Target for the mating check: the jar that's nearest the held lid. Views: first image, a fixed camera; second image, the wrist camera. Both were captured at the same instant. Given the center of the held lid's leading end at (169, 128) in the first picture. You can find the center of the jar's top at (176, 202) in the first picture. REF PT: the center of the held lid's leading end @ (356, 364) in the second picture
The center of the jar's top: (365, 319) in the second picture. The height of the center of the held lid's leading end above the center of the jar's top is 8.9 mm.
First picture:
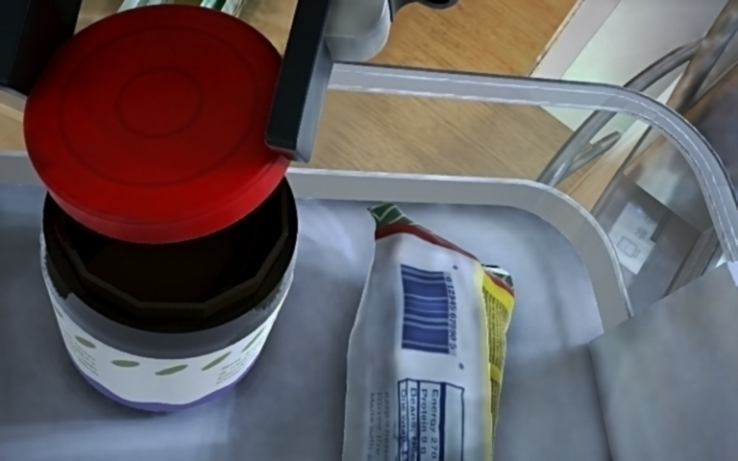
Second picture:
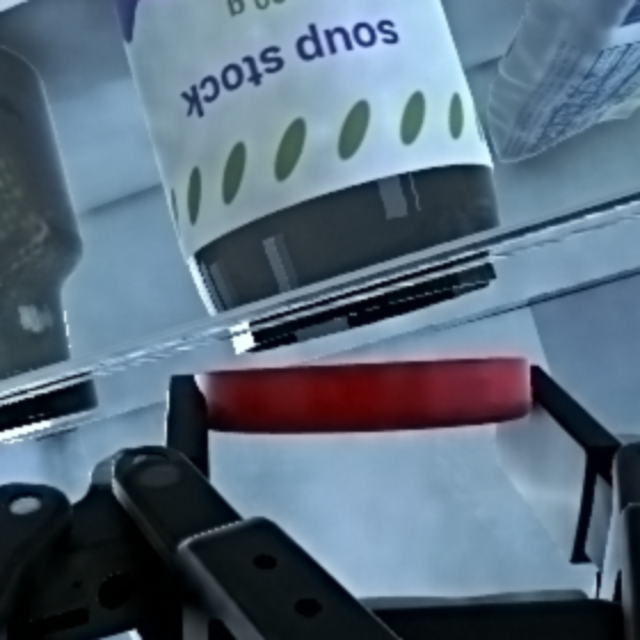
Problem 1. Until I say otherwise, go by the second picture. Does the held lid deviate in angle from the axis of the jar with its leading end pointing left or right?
right
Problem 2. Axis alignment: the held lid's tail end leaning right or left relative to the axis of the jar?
left
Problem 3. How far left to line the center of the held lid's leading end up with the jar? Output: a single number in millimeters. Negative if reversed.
-4.1
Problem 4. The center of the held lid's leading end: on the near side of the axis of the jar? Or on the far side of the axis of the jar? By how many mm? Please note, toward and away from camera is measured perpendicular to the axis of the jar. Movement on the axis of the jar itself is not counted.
15.6 mm to the near side
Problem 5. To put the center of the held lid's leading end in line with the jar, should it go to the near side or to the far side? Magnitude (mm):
15.6 mm to the far side
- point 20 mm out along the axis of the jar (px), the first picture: (177, 161)
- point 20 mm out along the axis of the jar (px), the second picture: (390, 410)
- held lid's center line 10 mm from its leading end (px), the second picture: (359, 415)
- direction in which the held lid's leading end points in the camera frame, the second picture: [-0.05, -1.00, 0.08]
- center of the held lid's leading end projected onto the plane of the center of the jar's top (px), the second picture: (344, 321)
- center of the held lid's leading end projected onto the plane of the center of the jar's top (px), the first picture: (169, 147)
